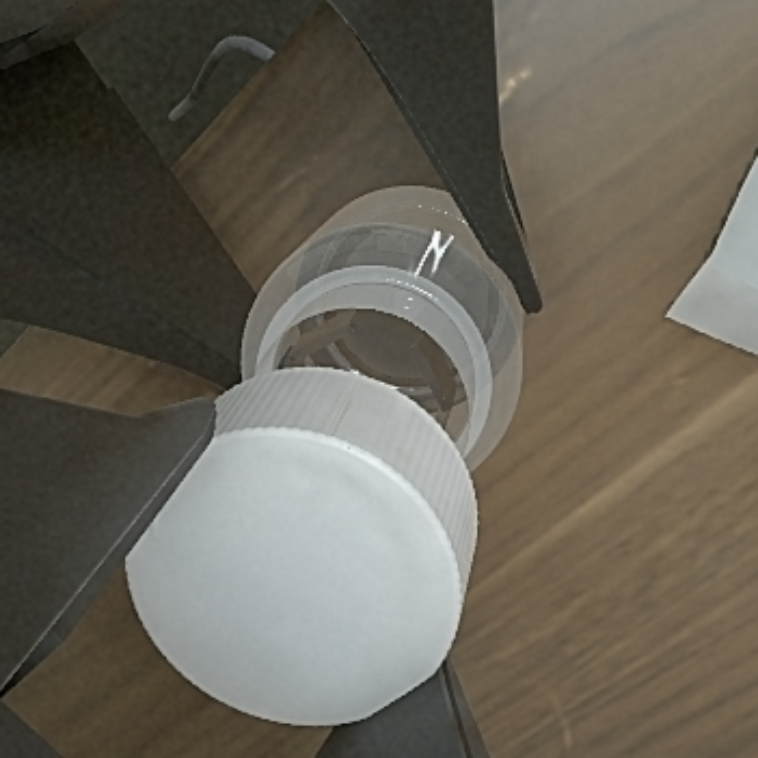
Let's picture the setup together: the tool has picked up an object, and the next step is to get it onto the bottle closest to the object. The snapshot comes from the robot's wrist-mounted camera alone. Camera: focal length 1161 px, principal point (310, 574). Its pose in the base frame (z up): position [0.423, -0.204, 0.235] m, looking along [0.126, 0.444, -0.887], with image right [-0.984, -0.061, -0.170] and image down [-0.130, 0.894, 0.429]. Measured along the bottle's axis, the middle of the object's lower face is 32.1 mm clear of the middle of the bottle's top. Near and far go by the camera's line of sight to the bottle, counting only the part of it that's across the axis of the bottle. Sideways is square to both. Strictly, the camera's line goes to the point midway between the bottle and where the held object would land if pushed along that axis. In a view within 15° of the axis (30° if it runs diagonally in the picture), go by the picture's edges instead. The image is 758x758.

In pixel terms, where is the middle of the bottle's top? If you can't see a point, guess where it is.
(359, 415)
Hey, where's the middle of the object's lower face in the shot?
(322, 513)
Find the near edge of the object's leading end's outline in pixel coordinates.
(379, 380)
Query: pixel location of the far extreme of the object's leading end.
(272, 629)
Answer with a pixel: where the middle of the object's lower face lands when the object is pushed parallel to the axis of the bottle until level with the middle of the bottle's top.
(358, 428)
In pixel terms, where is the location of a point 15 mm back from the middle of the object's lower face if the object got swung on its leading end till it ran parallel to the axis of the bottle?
(299, 566)
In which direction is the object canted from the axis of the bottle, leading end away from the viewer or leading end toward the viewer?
Toward
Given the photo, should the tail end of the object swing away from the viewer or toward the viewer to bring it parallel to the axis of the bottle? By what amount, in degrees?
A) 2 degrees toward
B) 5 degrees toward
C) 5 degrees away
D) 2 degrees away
B
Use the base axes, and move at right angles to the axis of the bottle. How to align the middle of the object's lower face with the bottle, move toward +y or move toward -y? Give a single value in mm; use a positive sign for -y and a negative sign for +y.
+2.0
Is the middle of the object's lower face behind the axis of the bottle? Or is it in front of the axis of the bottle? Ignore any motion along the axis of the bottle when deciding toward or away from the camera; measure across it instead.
Behind
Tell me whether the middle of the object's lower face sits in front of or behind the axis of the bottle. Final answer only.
Behind
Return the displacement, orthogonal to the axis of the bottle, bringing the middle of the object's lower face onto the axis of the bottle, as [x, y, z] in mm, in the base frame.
[0.0, -2.0, 0.0]
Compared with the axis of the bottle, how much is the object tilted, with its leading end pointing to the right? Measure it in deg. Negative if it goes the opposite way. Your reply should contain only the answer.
+1
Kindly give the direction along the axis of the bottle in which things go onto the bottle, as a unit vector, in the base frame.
[0.00, 0.00, -1.00]
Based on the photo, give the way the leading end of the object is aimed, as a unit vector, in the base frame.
[-0.04, -0.08, -1.00]
